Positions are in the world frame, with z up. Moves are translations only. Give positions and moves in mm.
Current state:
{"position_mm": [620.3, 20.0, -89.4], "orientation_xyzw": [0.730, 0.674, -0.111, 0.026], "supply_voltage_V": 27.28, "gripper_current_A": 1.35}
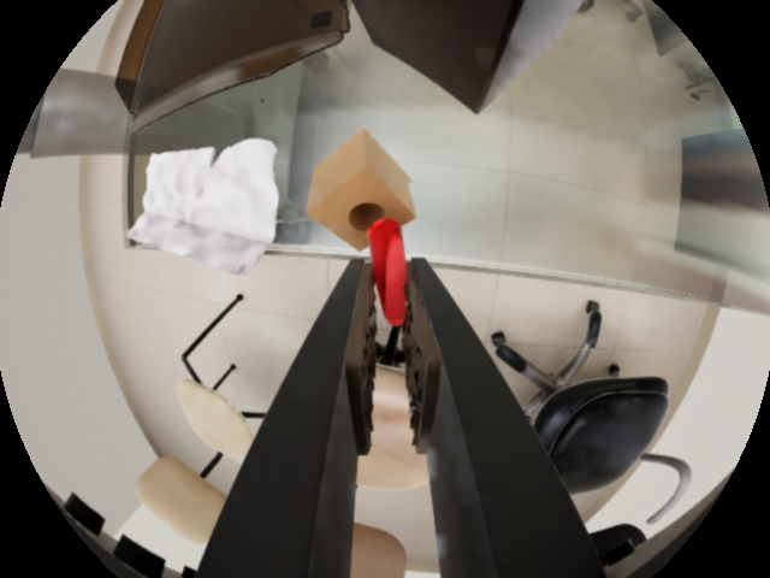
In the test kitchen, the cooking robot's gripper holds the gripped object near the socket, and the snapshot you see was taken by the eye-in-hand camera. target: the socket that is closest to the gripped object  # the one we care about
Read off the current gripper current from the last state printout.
1.35 A
